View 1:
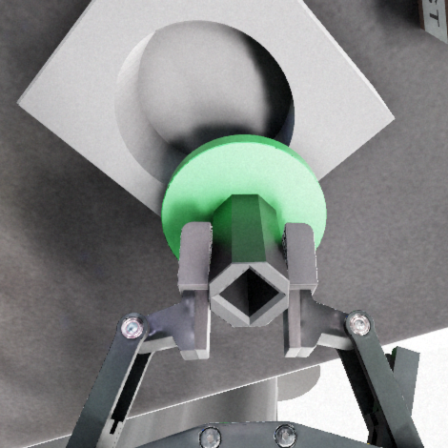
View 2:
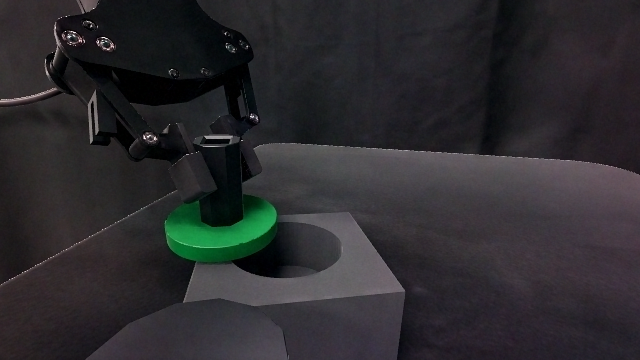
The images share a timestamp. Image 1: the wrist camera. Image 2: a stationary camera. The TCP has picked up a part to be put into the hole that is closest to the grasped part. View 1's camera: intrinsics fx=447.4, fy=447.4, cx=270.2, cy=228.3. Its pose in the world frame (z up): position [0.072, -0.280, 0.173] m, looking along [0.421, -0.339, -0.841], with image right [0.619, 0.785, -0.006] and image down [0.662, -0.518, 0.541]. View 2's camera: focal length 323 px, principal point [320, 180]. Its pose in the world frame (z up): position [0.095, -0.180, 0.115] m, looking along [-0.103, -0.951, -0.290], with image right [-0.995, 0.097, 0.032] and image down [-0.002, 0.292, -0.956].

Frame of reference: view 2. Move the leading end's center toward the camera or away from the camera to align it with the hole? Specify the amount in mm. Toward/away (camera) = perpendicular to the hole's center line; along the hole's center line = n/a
toward, 13.7 mm

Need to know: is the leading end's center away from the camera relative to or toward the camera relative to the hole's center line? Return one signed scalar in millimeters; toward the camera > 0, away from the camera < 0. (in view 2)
-13.7

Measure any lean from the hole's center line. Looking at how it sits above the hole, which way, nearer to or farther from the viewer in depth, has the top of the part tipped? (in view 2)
Toward the viewer
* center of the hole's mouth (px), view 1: [205, 118]
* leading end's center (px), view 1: [244, 211]
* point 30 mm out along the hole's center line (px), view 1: [190, 157]
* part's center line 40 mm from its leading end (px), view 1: [248, 278]
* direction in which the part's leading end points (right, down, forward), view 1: [-0.08, -0.48, 0.87]
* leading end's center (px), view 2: [224, 229]
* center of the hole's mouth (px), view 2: [286, 245]
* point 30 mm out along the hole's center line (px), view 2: [286, 188]
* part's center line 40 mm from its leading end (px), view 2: [218, 156]
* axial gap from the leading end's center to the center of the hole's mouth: 4.0 mm
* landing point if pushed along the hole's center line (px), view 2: [224, 236]
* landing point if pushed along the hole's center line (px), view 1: [245, 205]
